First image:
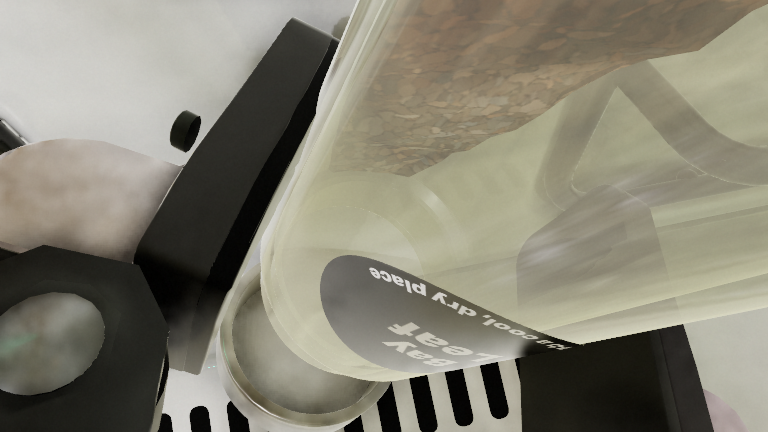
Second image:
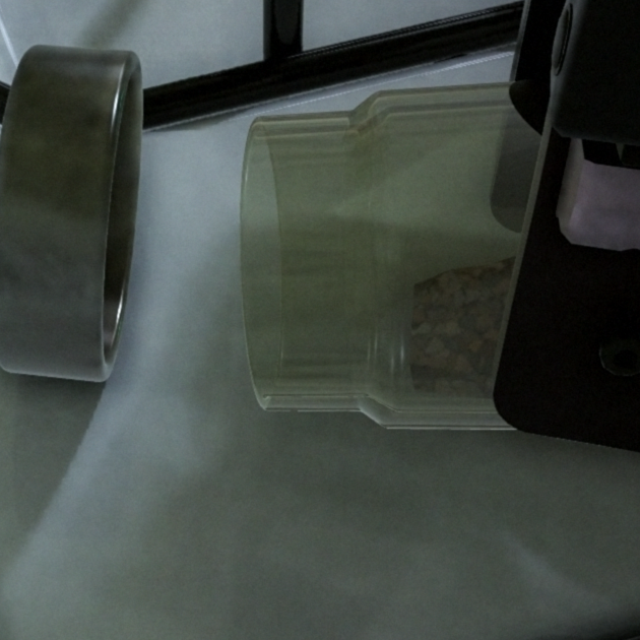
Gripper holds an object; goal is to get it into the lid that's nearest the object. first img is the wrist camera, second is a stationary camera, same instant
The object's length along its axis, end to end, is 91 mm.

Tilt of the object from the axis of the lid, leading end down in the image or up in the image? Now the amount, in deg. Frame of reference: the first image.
up, 11.0°

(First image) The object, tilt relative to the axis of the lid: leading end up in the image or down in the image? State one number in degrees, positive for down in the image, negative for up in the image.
-11.0

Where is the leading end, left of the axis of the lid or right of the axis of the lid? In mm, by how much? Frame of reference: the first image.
right, 2.8 mm

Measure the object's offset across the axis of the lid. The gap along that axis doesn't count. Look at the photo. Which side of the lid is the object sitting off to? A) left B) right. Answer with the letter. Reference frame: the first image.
B

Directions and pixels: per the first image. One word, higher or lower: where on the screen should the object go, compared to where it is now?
lower

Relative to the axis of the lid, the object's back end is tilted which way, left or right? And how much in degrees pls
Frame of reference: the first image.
right, 2.3°

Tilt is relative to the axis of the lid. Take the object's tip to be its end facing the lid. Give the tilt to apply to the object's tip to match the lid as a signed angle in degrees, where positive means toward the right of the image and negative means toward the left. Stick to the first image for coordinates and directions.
+2.3°

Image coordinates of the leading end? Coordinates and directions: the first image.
[352, 281]

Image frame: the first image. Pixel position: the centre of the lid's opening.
[317, 326]

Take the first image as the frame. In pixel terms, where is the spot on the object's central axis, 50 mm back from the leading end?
[486, 168]

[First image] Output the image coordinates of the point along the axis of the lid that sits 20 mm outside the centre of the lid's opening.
[340, 290]

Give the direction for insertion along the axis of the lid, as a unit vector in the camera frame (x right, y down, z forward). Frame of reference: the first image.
[-0.35, 0.56, 0.75]

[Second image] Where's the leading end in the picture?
[262, 263]

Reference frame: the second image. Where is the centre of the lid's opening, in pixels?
[123, 218]

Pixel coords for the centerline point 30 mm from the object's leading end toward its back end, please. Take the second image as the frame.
[507, 255]

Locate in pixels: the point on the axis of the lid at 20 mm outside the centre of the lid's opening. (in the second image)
[277, 231]

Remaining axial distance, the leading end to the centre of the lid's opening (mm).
18.5 mm

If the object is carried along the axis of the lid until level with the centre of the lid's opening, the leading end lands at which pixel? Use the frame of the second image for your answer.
[120, 250]

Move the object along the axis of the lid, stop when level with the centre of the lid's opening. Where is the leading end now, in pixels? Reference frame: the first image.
[329, 315]

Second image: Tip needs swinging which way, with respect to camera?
Toward the camera.
